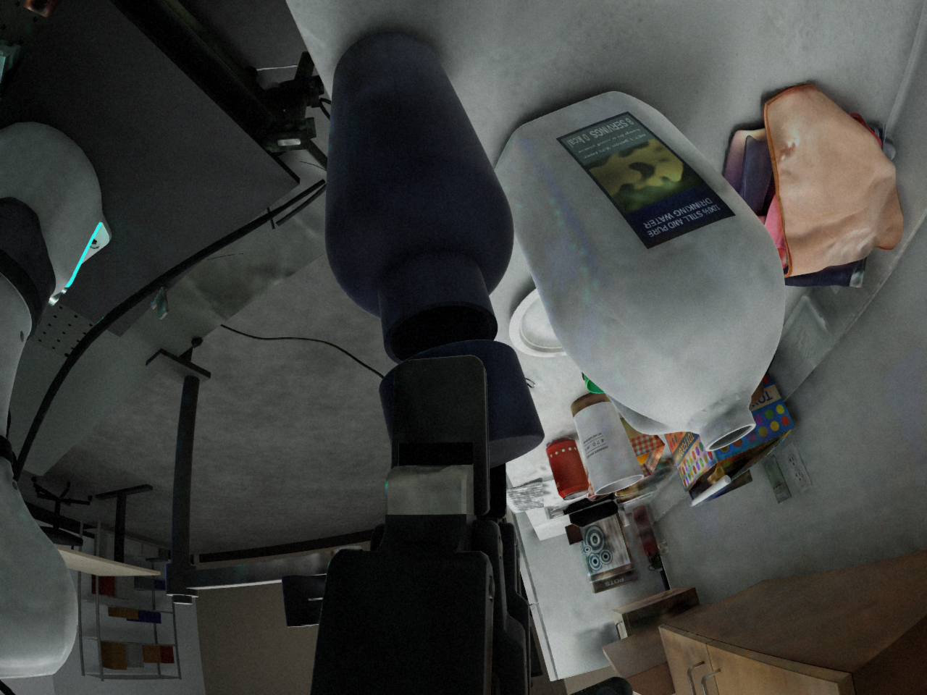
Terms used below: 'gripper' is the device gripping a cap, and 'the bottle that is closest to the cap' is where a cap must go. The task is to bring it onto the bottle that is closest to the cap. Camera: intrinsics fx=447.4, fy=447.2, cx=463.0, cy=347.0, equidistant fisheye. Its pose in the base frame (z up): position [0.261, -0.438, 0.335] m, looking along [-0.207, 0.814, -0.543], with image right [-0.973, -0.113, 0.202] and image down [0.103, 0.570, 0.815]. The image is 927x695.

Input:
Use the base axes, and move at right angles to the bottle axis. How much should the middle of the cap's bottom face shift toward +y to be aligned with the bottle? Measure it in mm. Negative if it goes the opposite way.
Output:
0
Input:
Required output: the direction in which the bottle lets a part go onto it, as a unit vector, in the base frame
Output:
[0.00, 0.00, -1.00]
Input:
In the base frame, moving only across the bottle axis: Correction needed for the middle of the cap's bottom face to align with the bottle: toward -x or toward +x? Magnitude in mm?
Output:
0 mm
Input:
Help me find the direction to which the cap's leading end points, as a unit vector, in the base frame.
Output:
[0.08, -0.12, -0.99]
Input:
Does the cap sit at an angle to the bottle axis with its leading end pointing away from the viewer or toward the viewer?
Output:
toward
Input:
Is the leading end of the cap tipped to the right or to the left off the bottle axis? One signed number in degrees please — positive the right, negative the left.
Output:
-3
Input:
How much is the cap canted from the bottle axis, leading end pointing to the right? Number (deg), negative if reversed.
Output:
-3
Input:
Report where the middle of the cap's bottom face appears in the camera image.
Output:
(448, 374)
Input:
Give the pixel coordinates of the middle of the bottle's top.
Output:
(441, 339)
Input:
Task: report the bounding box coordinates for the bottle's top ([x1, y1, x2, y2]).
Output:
[384, 300, 498, 370]
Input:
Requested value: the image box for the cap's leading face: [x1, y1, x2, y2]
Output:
[378, 337, 515, 403]
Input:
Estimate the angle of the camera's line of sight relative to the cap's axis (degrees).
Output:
68
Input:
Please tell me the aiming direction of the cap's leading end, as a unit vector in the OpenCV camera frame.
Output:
[-0.27, -0.87, 0.42]
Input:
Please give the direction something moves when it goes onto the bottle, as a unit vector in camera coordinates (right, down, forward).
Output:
[-0.20, -0.82, 0.54]
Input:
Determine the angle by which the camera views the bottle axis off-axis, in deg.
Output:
55
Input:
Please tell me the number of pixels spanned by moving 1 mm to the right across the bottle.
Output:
3.2
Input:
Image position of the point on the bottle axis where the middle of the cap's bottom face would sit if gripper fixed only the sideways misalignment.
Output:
(449, 374)
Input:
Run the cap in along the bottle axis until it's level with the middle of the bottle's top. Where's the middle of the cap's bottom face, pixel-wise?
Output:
(440, 338)
